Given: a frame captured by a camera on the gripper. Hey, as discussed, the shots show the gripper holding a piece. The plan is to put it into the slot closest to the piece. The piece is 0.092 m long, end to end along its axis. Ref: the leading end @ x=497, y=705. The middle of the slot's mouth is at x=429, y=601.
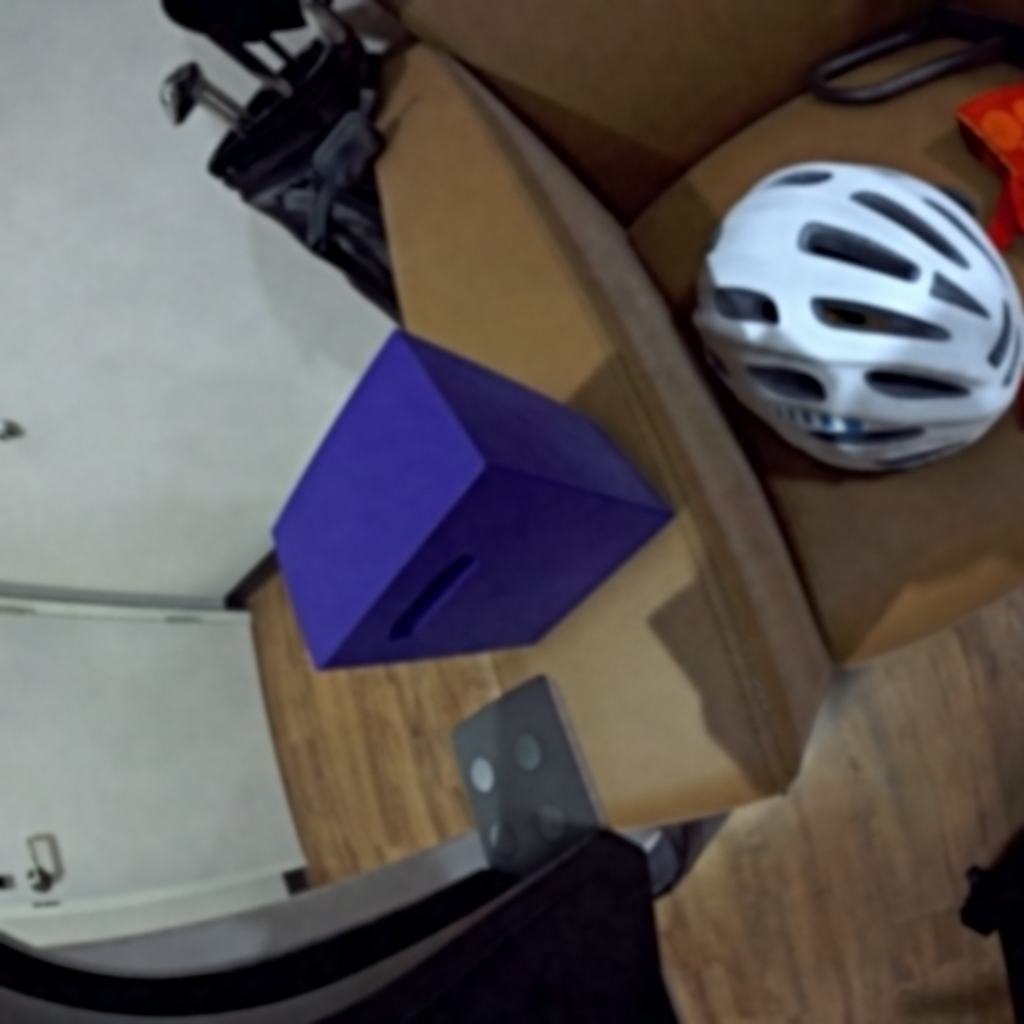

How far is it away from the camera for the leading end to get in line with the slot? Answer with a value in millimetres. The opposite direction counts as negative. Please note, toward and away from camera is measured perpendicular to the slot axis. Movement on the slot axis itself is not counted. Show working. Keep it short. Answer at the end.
Leading end at x=497, y=705, slot at x=429, y=601
Gap along the axis ≈ 28.6 mm
Pushed straight in, it lands at x=442, y=601
Its miss has a component of 5.7 px away from the camera
Scale that way ≈ 1.78 px/mm
Offset = 5.7 / 1.78 = 3.2 mm
=> -3.2
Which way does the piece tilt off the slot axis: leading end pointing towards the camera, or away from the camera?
away
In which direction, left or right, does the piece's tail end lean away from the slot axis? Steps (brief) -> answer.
Leading end at x=497, y=705
30 mm back along its center line: x=539, y=833
If it were straight, that would be at x=566, y=822
The difference has a component of 28.1 px left
At about 4.85 px/mm, that's 28.1 / 4.85 = 5.8 mm
Its tail end leans asin(5.8 / 30) = 11° that way, so its leading end points right
=> left
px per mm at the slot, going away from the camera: 1.8
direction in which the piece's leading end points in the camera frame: [-0.29, -0.74, 0.60]
